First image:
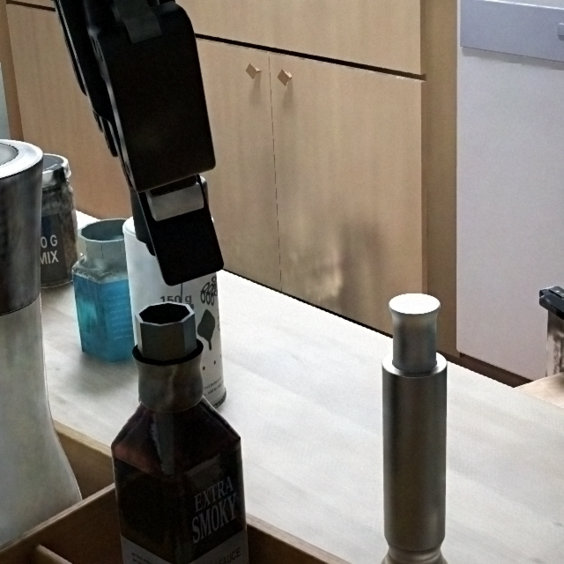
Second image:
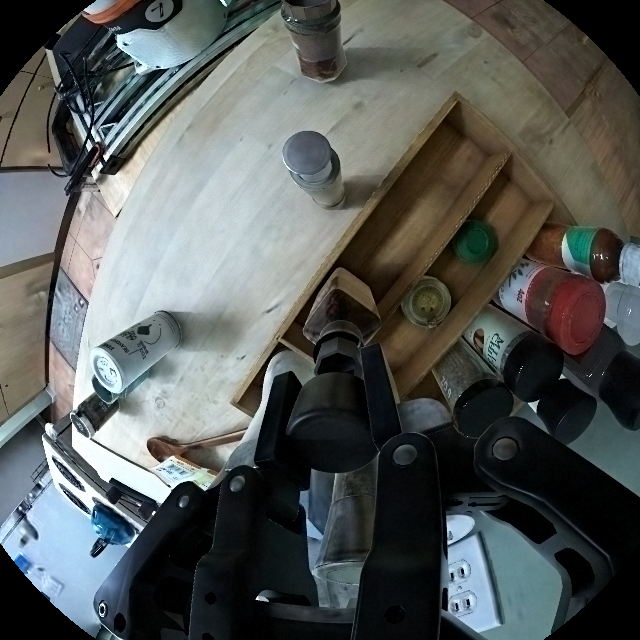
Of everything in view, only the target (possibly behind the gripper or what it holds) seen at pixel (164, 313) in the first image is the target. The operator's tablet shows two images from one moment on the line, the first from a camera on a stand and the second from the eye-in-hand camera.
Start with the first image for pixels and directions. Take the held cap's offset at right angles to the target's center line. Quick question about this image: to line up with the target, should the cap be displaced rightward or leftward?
It should be displaced leftward.

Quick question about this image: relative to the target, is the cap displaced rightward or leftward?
It's displaced rightward.

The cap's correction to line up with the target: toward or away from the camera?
Away

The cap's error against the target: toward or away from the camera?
Toward
